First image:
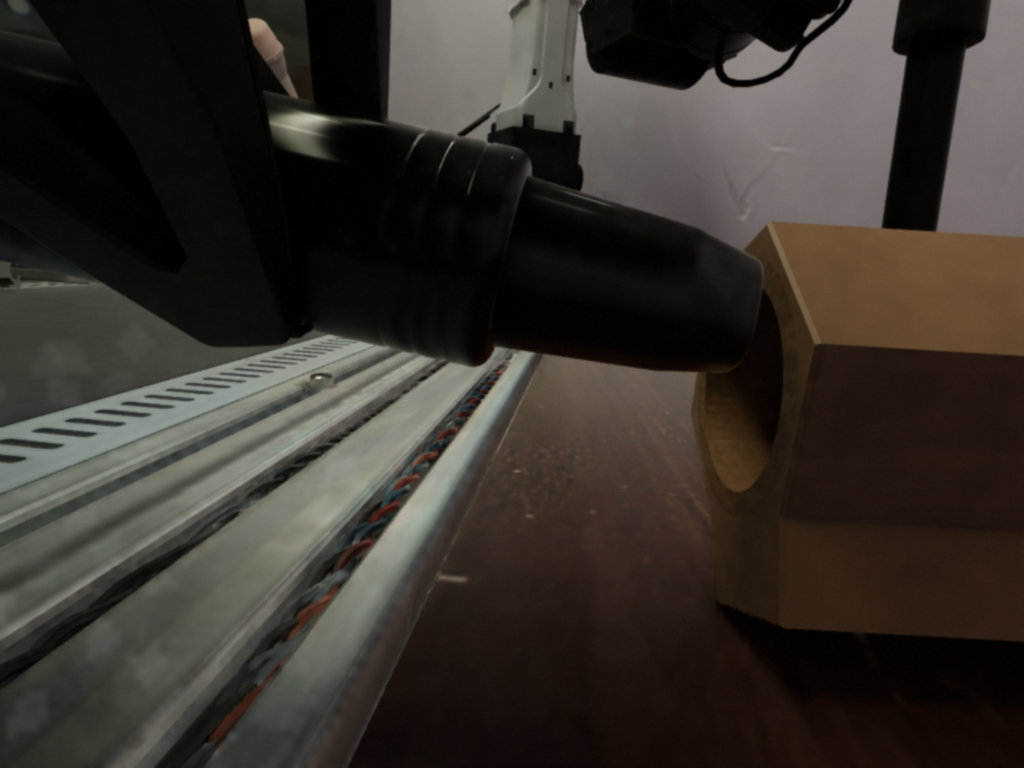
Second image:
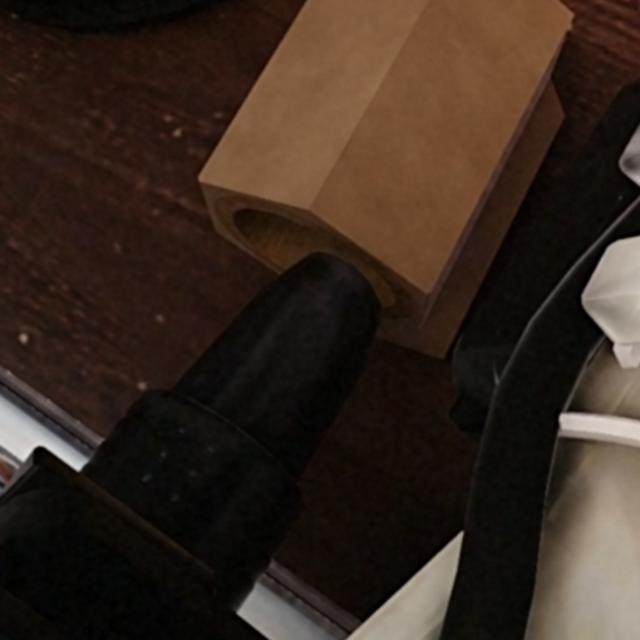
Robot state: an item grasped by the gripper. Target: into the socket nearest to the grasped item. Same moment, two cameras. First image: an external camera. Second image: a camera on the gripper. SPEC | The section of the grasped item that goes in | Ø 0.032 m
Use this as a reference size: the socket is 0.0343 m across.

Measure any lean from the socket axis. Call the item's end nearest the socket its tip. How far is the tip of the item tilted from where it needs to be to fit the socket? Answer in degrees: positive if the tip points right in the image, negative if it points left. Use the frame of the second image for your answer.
+7°
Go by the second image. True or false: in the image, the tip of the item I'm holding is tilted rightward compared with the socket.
True
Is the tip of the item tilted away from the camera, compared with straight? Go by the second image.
Yes
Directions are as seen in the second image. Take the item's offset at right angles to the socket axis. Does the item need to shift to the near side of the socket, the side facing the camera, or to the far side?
far
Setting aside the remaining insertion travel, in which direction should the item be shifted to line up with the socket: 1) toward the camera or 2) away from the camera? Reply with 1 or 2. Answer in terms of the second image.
2
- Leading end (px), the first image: (744, 317)
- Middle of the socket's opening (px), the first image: (737, 386)
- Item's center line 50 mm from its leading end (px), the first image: (410, 242)
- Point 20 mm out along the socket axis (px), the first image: (617, 379)
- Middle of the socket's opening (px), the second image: (313, 260)
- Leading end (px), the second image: (347, 282)
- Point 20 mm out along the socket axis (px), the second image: (261, 352)
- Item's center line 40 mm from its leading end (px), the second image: (209, 472)
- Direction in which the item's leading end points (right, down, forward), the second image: [0.53, -0.74, 0.42]
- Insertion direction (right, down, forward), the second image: [0.46, -0.84, 0.30]
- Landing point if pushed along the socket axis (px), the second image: (359, 260)
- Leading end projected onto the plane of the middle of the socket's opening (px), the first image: (775, 319)
